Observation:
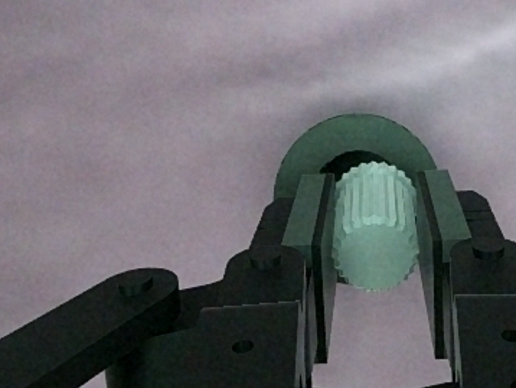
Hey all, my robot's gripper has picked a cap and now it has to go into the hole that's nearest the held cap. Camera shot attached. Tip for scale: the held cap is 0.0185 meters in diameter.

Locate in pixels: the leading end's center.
(374, 200)

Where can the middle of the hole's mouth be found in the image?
(358, 198)

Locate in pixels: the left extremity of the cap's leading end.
(331, 200)

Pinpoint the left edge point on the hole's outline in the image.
(310, 198)

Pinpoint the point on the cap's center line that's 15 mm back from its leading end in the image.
(375, 234)

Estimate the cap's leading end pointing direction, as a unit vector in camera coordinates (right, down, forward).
[-0.02, -0.28, 0.96]

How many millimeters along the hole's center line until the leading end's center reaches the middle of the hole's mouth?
Hard to tell from nearly end-on: probably 0 to 14 mm. A look from the side would help.

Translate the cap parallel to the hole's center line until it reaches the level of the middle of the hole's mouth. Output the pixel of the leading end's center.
(374, 198)

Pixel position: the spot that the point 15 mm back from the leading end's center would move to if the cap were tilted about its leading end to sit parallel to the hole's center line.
(375, 205)

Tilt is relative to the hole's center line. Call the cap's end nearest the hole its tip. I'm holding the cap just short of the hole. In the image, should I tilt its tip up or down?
Down

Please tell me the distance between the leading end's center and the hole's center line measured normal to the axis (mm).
3.7

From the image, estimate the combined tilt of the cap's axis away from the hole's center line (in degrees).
22.8
